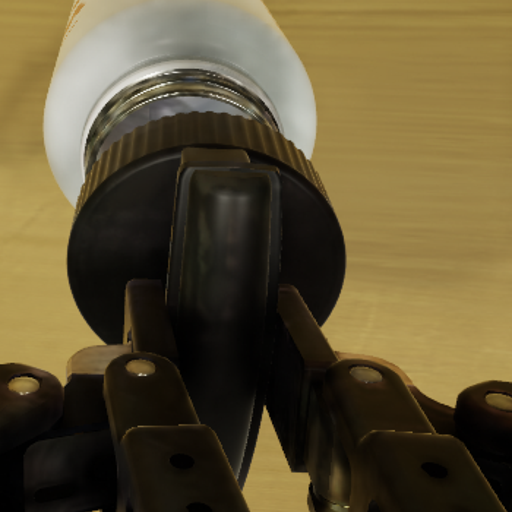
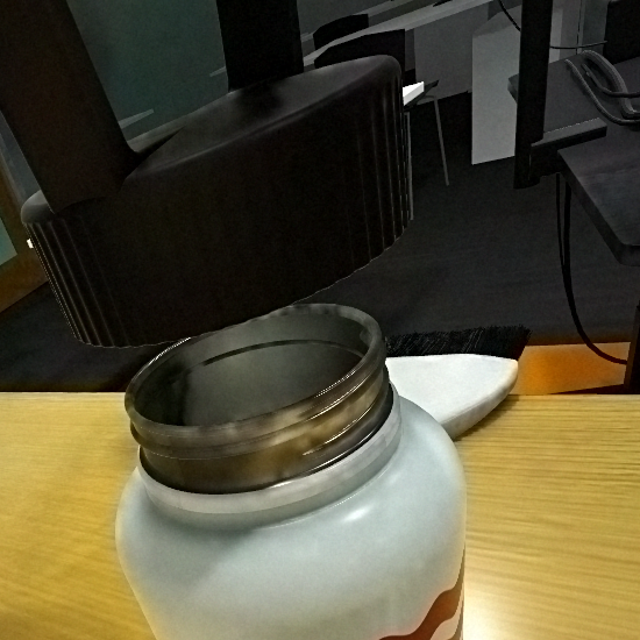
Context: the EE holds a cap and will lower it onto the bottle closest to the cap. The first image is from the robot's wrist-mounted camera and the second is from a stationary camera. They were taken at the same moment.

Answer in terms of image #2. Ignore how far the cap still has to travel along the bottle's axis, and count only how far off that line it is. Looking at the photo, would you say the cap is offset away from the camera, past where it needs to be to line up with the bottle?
No
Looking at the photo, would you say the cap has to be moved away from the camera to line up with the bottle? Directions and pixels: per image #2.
Yes
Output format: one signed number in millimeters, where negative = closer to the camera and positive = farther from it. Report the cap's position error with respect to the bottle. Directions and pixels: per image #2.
-3.7
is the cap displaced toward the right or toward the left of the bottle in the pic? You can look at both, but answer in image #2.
toward the right
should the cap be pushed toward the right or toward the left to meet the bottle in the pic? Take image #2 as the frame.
toward the left
